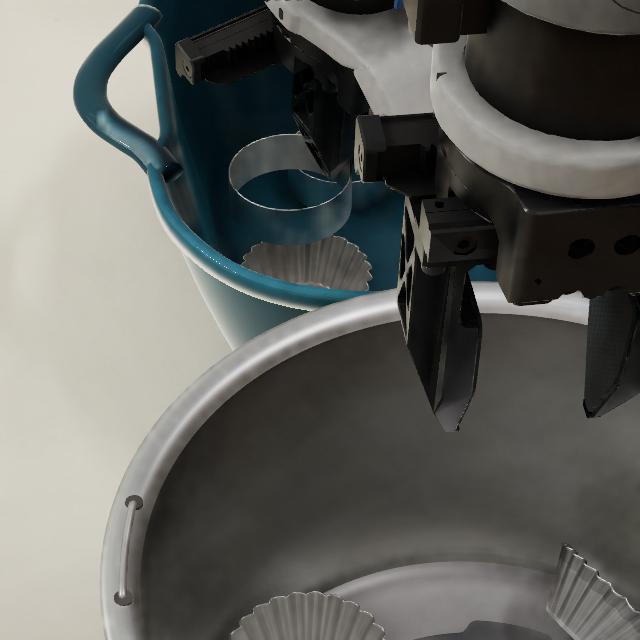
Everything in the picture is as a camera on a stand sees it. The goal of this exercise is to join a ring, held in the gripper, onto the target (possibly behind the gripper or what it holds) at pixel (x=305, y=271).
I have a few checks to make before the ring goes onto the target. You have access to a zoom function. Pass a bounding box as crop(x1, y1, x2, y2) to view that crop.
crop(180, 100, 500, 420)
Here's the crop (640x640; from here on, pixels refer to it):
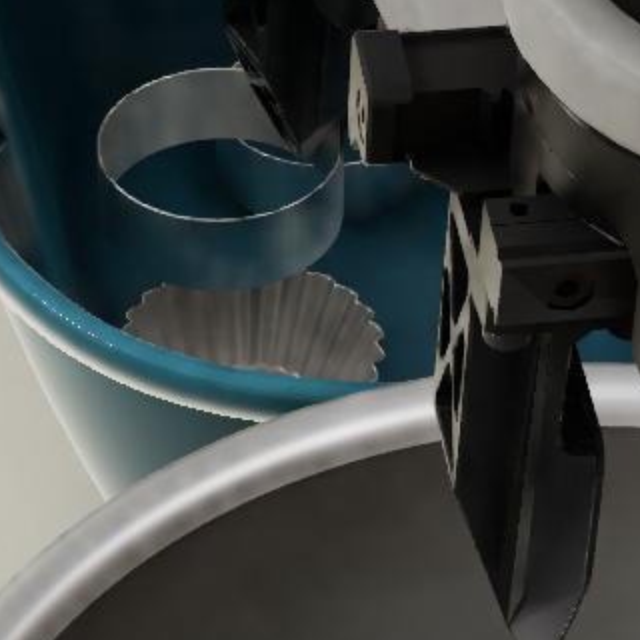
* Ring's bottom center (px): (221, 212)
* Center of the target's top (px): (250, 343)
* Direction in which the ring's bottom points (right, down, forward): [0.01, 0.73, 0.69]
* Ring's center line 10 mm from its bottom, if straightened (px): (221, 171)
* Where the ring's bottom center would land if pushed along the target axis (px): (222, 327)

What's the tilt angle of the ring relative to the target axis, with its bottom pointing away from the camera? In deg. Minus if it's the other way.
1

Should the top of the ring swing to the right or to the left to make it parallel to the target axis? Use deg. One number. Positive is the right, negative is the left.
1

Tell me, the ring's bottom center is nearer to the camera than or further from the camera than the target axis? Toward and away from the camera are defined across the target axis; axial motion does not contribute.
Further
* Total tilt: 1°
